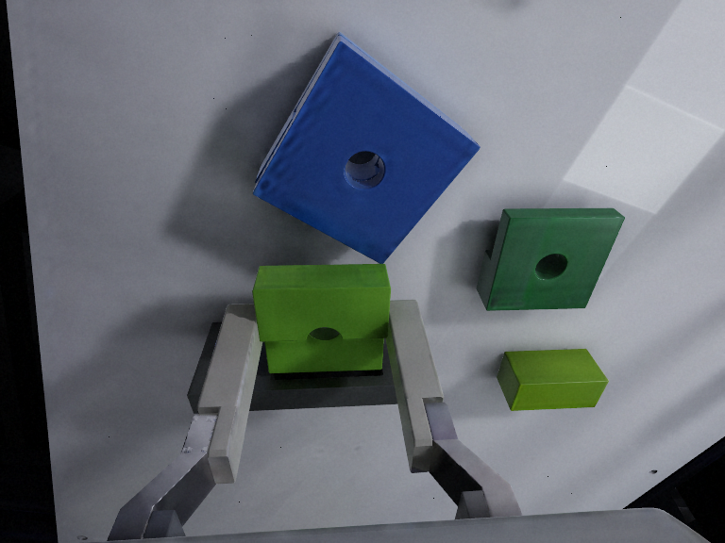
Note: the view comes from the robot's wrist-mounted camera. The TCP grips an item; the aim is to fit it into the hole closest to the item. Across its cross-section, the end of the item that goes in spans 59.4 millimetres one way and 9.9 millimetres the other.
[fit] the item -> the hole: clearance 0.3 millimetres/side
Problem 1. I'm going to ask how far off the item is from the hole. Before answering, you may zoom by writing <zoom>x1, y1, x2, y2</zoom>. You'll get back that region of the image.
<zoom>230, 200, 460, 430</zoom>
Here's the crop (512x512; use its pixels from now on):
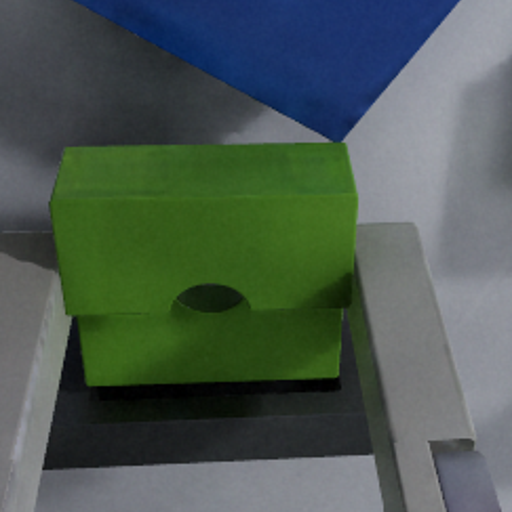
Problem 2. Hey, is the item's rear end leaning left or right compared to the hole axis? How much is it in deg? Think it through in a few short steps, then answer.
Leading end at (213, 367)
50 mm back along its center line: (207, 196)
If it were straight, that would be at (203, 203)
The difference has a component of 4.7 px right
At about 4.79 px/mm, that's 4.7 / 4.79 = 1.0 mm
Its rear end leans asin(1.0 / 50) = 1° that way, so its leading end points left
Answer: right, 1°
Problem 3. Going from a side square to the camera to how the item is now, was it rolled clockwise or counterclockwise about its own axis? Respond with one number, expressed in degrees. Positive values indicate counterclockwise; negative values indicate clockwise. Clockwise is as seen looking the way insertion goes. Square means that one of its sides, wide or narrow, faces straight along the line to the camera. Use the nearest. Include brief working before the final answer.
Across its leading end, its midline runs from (88, 371) to (336, 363)
Square to the camera, that would run from (87, 374) to (336, 360)
So it's rolled about 2° clockwise
Answer: -2
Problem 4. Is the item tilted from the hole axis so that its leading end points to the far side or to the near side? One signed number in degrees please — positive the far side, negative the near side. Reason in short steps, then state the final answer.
If it were straight, the item would be seen about 42° from end-on
It's seen about 45° from end-on
Its rear end leans 45 - 42 = 3° to the far side, so its leading end points to the near side
Answer: -3
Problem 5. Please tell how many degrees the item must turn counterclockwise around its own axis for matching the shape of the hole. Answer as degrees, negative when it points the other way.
0
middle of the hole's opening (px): (216, 379)
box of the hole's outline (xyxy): [88, 358, 341, 401]
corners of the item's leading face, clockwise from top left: (90, 356), (334, 348), (338, 378), (85, 387)
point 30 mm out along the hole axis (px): (210, 288)
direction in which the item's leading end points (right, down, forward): [-0.02, 0.85, 0.53]
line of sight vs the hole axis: 41°
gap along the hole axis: 4.2 mm
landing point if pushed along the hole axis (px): (214, 379)
